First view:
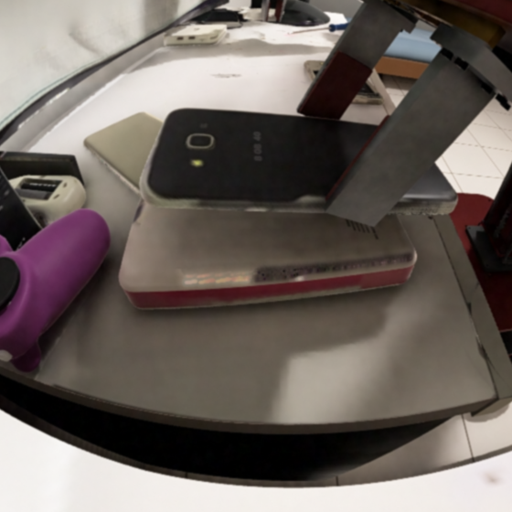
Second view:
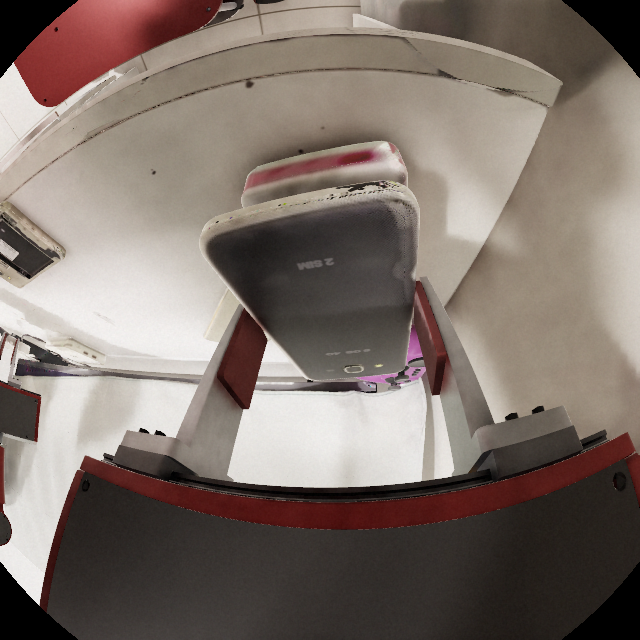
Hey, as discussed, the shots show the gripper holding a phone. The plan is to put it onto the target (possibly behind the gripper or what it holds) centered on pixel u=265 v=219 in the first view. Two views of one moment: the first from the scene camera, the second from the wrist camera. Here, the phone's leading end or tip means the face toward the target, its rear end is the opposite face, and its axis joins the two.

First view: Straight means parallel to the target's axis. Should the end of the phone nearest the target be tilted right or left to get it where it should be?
right
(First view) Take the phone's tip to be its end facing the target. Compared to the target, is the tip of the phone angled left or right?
Left.
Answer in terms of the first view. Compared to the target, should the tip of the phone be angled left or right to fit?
Right.
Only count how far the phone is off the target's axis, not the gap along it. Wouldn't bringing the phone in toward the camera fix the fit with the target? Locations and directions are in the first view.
Yes
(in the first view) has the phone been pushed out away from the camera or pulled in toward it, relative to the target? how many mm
pushed out away from the camera, 6.5 mm
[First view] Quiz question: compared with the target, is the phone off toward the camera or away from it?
Away from it
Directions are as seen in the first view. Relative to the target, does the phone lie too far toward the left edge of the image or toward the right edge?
It lies too far toward the right edge.
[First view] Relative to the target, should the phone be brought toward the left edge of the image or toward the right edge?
It should be brought toward the left edge.
